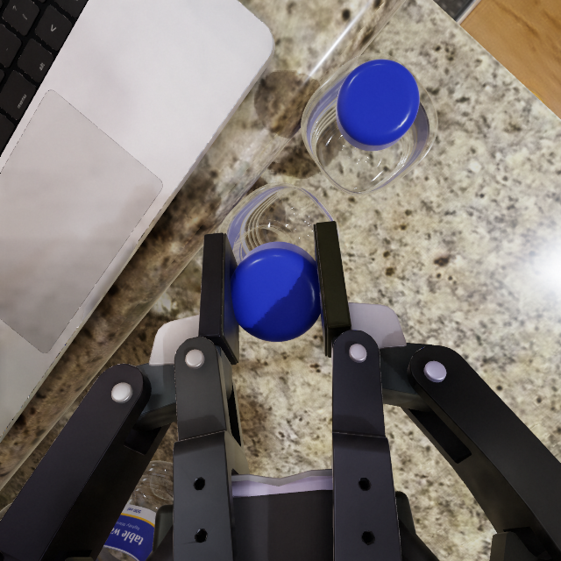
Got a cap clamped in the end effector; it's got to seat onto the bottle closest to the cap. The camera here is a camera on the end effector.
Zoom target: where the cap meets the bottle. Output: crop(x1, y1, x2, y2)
crop(190, 160, 370, 340)
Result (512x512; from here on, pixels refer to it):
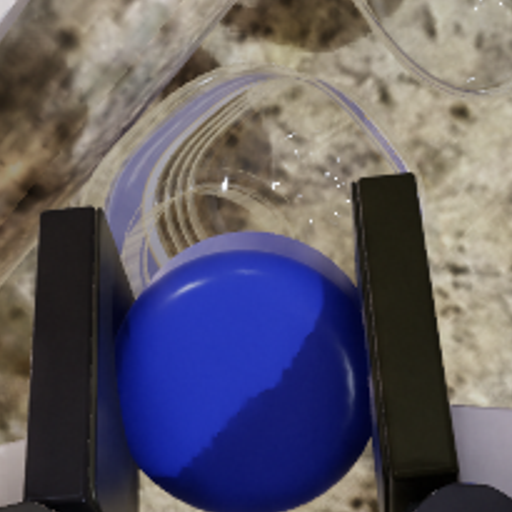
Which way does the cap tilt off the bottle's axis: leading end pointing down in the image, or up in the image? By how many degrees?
0 degrees
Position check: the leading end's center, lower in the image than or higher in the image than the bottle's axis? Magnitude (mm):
5.1 mm lower
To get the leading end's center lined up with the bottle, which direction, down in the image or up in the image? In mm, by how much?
5.1 mm up
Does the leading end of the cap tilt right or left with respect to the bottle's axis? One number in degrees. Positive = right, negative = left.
-6
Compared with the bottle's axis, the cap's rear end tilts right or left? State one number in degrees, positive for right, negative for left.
+6
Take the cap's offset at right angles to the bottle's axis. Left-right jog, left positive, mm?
12.5 mm
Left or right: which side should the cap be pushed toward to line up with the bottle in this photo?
left
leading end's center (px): [251, 355]
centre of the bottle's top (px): [200, 277]
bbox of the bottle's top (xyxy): [118, 194, 282, 359]
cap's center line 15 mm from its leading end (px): [244, 384]
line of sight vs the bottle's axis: 14 degrees
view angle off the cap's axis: 13 degrees
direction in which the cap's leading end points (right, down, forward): [0.05, -0.20, 0.98]
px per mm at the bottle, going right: 6.5
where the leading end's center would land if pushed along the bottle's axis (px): [281, 313]
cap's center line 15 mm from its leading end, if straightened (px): [231, 383]
